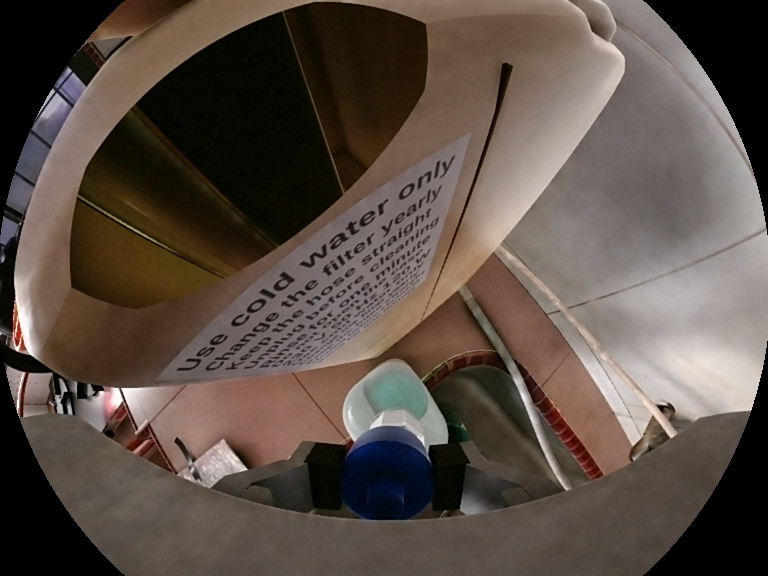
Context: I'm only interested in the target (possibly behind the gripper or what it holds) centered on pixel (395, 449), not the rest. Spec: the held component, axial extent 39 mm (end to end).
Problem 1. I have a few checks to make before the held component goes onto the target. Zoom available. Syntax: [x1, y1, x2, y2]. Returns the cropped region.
[320, 380, 470, 530]
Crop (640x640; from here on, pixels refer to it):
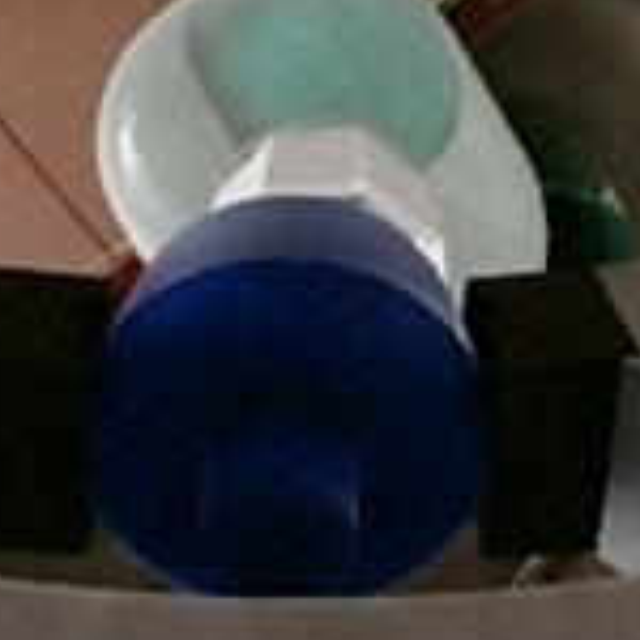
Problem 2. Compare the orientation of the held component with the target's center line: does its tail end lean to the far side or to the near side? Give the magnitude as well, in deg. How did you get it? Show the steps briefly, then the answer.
Leading end at (290, 345)
30 mm back along its center line: (279, 491)
If it were straight, that would be at (275, 519)
The difference has a component of 27.8 px to the near side
At about 12.29 px/mm, that's 27.8 / 12.29 = 2.3 mm
Its tail end leans asin(2.3 / 30) = 4° that way, so its leading end points to the far side
Final answer: 4 degrees to the near side
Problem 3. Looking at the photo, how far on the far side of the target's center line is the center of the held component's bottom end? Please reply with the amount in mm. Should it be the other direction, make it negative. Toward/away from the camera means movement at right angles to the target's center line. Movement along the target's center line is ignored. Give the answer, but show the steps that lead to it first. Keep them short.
Leading end at (290, 345), target at (322, 295)
Gap along the axis ≈ 3.4 mm
Pushed straight on, it lands at (291, 331)
Its miss has a component of 37.0 px to the far side
Scale that way ≈ 9.76 px/mm
Offset = 37.0 / 9.76 = 3.8 mm
Final answer: 3.8
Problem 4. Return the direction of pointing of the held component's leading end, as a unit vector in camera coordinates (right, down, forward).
[0.04, 0.30, 0.95]
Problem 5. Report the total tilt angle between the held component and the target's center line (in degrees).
4
